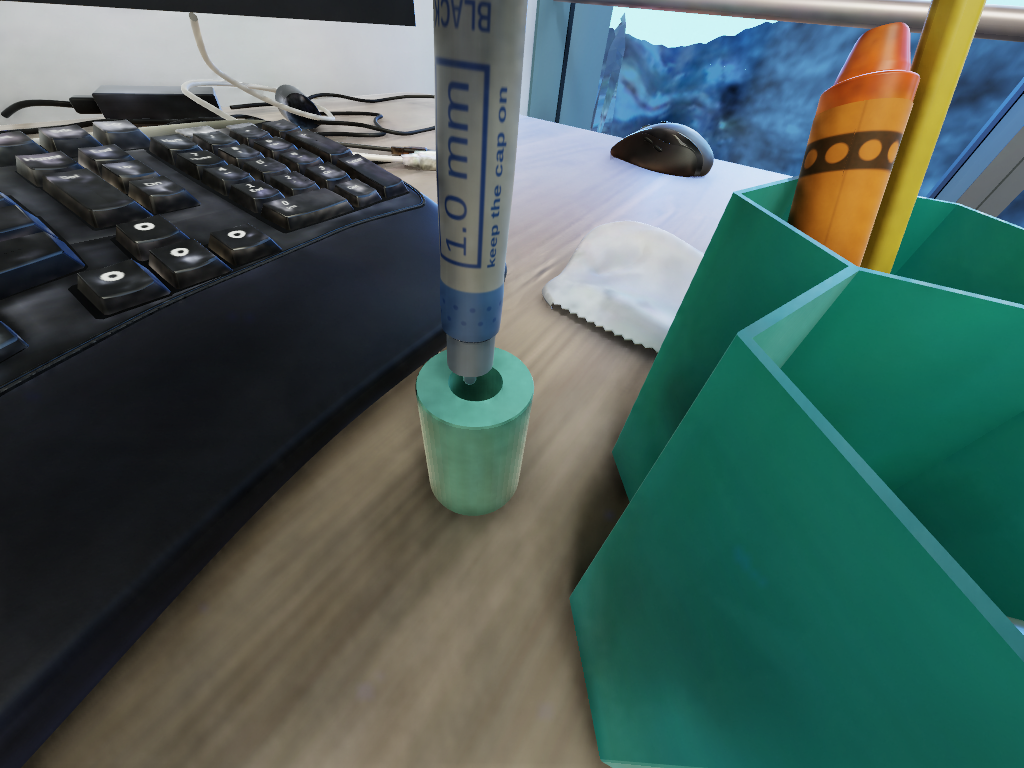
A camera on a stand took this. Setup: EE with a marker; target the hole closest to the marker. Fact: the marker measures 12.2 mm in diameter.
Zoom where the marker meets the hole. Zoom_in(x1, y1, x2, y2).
zoom_in(320, 180, 580, 440)
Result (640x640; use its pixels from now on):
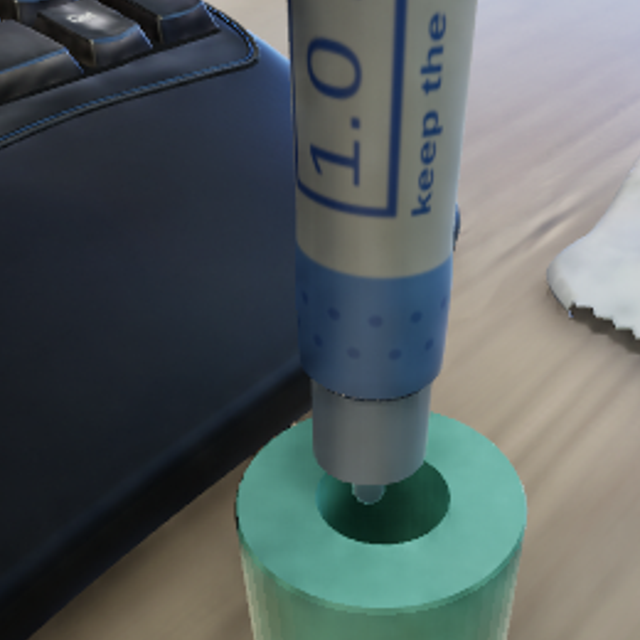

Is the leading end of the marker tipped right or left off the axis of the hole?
Left

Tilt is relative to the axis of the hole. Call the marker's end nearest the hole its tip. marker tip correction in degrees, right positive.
2

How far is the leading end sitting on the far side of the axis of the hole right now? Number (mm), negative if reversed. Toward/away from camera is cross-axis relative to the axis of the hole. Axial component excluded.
-2.7

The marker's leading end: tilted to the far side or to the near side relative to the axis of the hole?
Near side

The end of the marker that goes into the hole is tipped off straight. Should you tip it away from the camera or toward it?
away

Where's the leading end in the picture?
[368, 500]

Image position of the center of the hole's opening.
[383, 495]

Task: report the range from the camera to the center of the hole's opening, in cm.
9.1 cm

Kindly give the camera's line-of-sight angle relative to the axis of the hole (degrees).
45

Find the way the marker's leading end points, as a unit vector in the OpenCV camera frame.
[-0.10, 0.73, 0.67]

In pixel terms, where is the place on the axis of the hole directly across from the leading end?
[383, 480]
